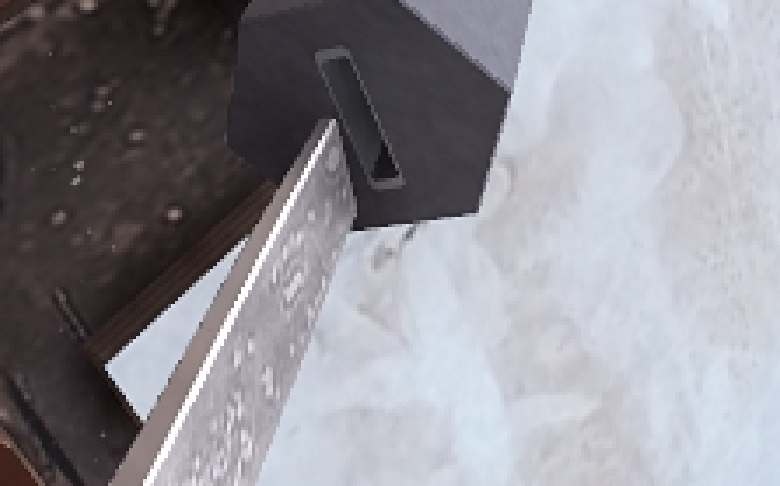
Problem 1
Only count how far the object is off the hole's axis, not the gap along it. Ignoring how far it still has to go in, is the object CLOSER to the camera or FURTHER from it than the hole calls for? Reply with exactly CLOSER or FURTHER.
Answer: FURTHER
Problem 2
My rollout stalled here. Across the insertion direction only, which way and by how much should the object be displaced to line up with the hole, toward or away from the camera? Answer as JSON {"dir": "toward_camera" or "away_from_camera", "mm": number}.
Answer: {"dir": "toward_camera", "mm": 6.3}
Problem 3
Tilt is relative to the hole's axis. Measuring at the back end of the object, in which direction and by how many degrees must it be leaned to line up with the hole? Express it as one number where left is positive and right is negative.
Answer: -3°
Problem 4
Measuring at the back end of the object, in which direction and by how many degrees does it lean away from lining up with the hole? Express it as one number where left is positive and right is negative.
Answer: +3°
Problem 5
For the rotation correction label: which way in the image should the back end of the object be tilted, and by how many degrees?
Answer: Right, 3°
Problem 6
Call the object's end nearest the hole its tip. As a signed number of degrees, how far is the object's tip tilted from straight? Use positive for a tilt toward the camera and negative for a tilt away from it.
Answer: +4°
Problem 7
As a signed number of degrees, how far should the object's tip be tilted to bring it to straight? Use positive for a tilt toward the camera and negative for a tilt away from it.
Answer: -4°
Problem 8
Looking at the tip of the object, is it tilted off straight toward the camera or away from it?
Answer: Toward
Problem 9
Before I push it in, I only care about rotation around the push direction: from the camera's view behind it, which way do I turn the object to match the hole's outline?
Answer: Counterclockwise
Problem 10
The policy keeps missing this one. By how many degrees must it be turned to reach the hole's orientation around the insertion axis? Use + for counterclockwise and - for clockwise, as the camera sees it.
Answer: 11°
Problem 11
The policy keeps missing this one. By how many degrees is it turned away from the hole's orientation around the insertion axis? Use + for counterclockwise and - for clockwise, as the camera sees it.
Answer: -11°
